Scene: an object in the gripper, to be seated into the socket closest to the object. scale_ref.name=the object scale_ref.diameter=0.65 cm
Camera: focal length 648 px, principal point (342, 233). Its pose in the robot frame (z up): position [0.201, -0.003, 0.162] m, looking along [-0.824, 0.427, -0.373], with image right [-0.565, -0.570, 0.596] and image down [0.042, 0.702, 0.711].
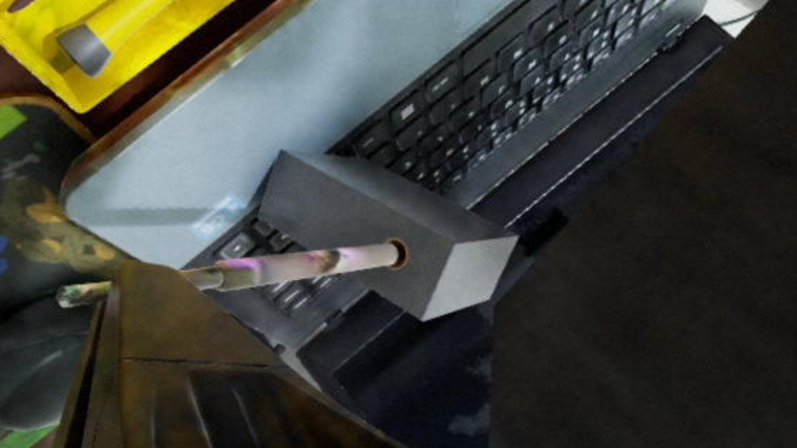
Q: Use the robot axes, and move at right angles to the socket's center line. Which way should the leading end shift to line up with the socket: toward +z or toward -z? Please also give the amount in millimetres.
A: 3.3 mm -z
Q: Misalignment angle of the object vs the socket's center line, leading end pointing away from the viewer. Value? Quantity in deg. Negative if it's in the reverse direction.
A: +1
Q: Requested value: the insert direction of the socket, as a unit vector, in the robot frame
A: [-1.00, 0.00, 0.00]
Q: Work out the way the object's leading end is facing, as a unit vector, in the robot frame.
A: [-1.00, 0.01, -0.01]
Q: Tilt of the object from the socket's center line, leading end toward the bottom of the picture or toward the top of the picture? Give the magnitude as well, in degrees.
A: 0°
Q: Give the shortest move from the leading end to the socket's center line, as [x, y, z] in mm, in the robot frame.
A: [0.0, 4.7, -3.3]
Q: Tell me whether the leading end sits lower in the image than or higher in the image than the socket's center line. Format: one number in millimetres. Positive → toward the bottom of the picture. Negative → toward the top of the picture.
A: -0.2
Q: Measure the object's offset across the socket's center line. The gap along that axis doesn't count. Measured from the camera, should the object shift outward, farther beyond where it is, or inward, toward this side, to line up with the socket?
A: Outward
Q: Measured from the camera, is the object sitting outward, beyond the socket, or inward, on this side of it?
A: Inward
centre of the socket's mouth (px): (394, 253)
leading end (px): (390, 253)
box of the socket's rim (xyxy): [382, 240, 406, 267]
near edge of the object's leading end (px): (399, 252)
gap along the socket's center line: 12.1 mm
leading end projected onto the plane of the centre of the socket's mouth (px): (409, 251)
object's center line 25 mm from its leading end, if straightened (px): (343, 260)
